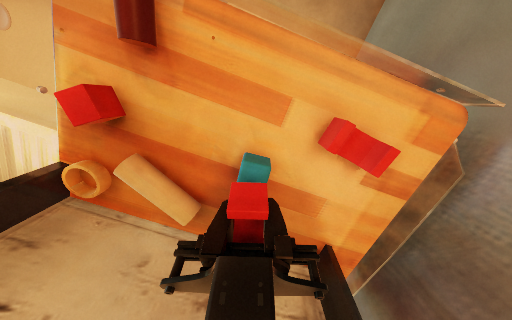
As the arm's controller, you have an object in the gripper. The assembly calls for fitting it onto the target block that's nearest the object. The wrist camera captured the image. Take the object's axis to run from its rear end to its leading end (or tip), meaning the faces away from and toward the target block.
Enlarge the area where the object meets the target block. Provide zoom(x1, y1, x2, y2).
zoom(190, 110, 310, 230)
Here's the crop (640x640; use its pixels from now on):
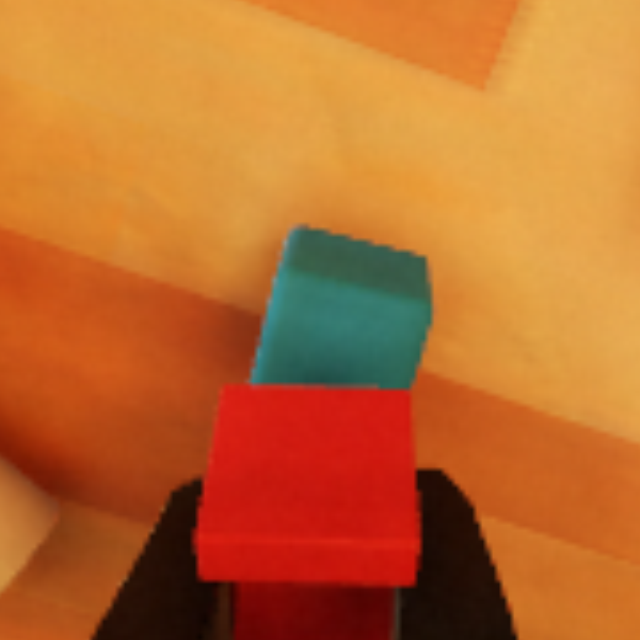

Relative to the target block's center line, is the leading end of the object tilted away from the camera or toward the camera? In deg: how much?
16° toward

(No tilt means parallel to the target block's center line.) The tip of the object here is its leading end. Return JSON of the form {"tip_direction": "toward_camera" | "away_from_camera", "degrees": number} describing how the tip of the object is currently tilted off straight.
{"tip_direction": "toward_camera", "degrees": 16}

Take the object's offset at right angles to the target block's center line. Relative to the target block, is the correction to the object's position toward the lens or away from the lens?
Toward the lens

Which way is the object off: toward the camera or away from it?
Away from the camera, 6 mm.

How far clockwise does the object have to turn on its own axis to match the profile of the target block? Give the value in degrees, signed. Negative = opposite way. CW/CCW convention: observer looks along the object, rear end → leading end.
12

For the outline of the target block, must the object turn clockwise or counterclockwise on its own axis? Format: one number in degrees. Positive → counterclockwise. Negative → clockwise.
-12
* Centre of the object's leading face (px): (316, 509)
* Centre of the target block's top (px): (317, 436)
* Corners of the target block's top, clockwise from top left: (277, 273), (436, 312), (353, 579), (211, 547)
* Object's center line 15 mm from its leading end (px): (312, 584)
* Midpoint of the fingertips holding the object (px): (316, 502)
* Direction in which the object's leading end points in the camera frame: [0.01, -0.60, 0.80]
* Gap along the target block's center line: 14 mm
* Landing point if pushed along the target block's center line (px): (320, 464)
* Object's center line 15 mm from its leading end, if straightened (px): (310, 564)
